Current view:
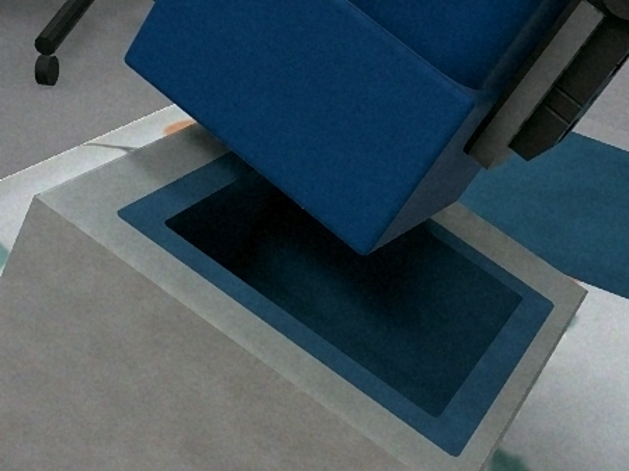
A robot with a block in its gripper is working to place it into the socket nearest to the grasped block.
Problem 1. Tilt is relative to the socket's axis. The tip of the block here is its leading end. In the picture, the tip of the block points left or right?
left

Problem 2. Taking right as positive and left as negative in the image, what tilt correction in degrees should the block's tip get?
5°

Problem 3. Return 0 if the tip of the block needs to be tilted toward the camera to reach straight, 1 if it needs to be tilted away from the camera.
1

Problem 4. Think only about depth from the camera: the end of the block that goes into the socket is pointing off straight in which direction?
Toward the camera

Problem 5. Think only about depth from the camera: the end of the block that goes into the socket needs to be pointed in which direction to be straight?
Away from the camera

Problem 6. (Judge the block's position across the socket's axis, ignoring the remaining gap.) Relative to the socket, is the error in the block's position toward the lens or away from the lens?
Away from the lens

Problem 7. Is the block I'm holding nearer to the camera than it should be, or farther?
It's farther than it should be.

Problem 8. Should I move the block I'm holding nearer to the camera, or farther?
I should move it nearer.

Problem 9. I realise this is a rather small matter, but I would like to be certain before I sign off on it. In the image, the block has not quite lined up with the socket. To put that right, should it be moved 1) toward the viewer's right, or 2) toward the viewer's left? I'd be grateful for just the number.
1

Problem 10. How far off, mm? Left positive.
23.8 mm

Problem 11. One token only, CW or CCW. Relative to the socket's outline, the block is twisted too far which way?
CW

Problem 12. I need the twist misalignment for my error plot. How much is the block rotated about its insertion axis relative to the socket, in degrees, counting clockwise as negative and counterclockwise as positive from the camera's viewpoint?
-3°

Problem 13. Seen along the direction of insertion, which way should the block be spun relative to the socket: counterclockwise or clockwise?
It should be spun counterclockwise.
